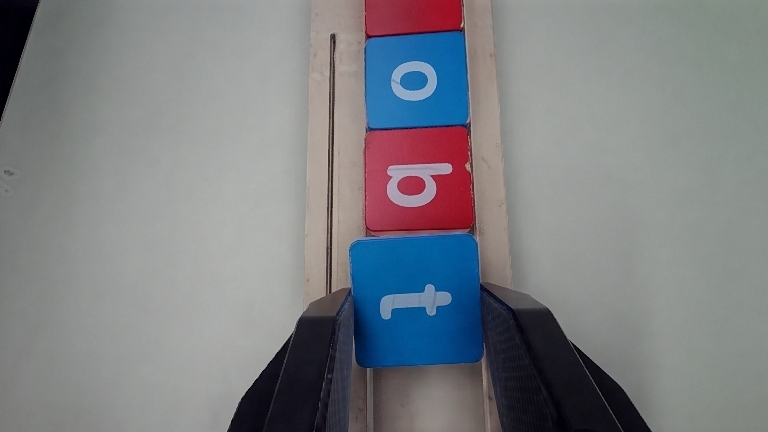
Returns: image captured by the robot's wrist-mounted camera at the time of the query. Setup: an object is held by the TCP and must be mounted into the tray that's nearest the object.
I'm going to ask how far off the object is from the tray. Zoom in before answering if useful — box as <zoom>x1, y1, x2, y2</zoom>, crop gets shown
<zoom>240, 22, 650, 432</zoom>
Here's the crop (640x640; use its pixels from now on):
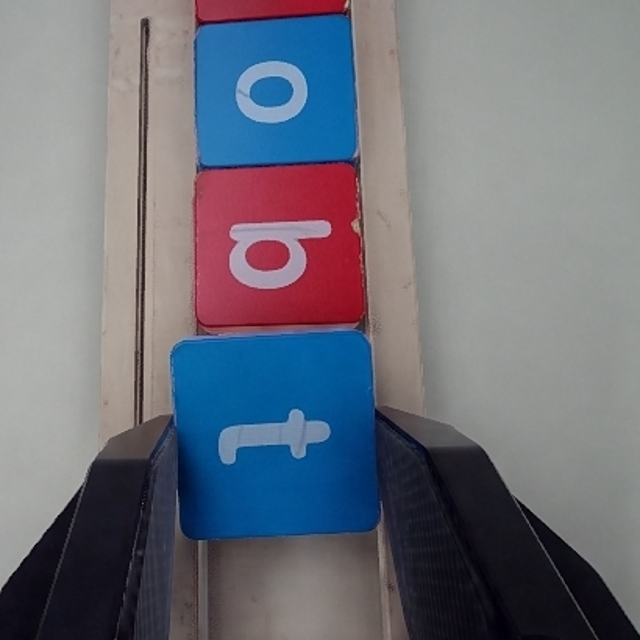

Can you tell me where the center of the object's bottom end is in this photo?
[272, 424]

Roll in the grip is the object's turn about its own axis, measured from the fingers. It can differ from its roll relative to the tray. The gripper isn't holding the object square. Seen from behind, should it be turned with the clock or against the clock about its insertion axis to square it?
It should be turned with the clock.

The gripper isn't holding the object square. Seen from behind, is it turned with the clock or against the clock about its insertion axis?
It's turned against the clock.

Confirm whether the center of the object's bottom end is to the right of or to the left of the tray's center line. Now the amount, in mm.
Left, 2 mm

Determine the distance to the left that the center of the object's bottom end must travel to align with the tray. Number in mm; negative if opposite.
-2

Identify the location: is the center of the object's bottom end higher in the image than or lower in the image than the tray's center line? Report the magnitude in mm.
Higher, 14 mm

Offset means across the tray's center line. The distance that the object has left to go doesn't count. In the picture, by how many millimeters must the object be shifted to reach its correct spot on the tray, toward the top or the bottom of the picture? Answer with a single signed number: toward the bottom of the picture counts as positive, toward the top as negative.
+14 mm

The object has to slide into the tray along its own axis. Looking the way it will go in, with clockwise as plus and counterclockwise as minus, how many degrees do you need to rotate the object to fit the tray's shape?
+2°

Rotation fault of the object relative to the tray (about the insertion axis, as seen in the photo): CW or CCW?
CCW

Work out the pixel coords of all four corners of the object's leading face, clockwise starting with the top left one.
[174, 336], [360, 326], [370, 511], [186, 520]

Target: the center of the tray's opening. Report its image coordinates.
[287, 503]

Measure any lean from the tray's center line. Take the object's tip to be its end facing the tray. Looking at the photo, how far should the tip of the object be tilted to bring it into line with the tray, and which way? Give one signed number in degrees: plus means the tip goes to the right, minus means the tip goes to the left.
4°

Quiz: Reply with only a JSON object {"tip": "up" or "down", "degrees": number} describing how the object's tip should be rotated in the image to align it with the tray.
{"tip": "down", "degrees": 12}

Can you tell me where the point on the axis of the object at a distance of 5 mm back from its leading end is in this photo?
[273, 430]

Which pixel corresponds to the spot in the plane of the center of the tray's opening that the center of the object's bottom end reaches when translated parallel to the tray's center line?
[274, 424]

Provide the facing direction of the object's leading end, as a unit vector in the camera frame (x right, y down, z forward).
[0.03, -0.02, 1.00]

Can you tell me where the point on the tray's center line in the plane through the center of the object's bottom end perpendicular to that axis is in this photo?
[287, 511]
